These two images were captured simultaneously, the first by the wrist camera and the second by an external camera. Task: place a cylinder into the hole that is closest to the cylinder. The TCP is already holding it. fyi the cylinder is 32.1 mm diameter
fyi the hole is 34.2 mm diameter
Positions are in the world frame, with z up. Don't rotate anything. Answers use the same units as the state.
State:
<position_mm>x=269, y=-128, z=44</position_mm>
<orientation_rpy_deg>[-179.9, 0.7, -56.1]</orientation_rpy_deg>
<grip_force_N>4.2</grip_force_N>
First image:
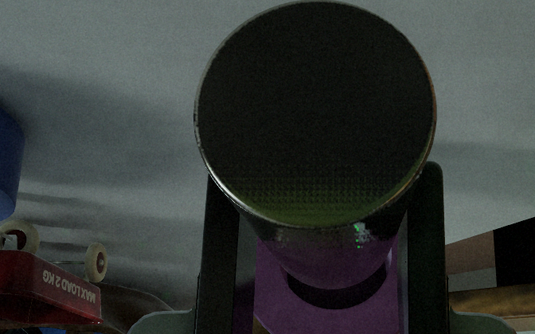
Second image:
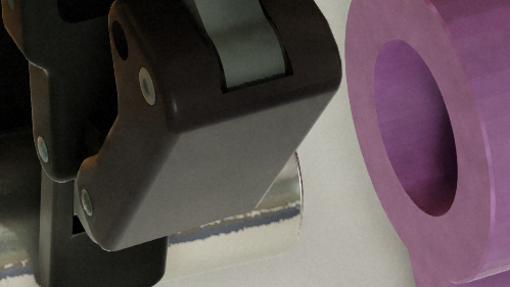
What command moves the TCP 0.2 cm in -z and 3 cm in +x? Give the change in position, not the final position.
x=30, y=0, z=-2

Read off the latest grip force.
4.2 N
